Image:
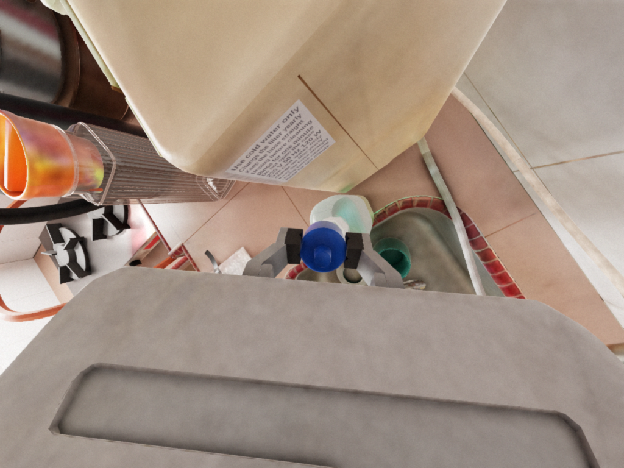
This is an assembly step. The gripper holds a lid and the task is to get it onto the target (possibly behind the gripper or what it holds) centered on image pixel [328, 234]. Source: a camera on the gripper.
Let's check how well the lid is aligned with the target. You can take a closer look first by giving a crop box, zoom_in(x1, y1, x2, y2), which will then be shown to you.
zoom_in(270, 190, 370, 290)
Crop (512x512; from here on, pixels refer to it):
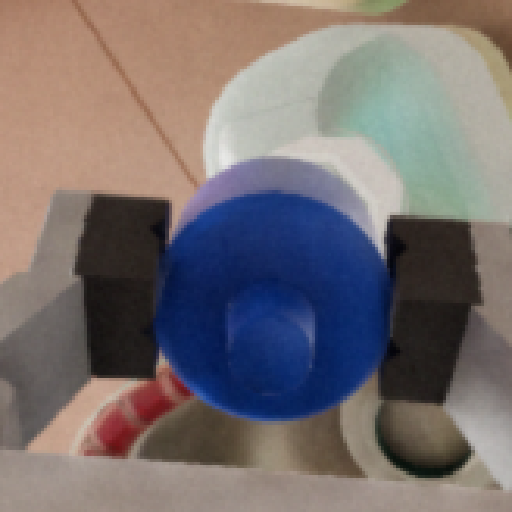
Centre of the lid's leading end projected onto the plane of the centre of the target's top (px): [287, 247]
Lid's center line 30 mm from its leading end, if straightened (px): [204, 310]
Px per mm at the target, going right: 6.7
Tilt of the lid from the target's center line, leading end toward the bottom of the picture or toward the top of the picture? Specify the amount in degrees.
Up, 4 degrees
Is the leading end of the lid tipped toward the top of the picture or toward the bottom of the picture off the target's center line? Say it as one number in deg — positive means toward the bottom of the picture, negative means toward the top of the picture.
-4
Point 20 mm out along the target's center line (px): [263, 255]
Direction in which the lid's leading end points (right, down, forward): [0.07, -0.25, 0.97]
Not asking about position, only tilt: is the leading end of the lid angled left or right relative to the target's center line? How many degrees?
Left, 15 degrees
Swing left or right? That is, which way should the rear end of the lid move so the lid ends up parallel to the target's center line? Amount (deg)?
Left, 15 degrees
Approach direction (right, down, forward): [0.32, -0.17, 0.93]
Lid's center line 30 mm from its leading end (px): [270, 331]
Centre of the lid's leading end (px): [274, 256]
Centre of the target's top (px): [302, 227]
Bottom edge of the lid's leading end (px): [274, 353]
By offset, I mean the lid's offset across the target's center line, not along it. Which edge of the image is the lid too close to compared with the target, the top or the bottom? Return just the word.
bottom
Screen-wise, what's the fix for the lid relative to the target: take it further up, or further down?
Take it further up on the screen.
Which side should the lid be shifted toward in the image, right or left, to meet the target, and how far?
Right, 2.1 mm
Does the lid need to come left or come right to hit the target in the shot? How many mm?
Right, 2.1 mm
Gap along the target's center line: 7.0 mm
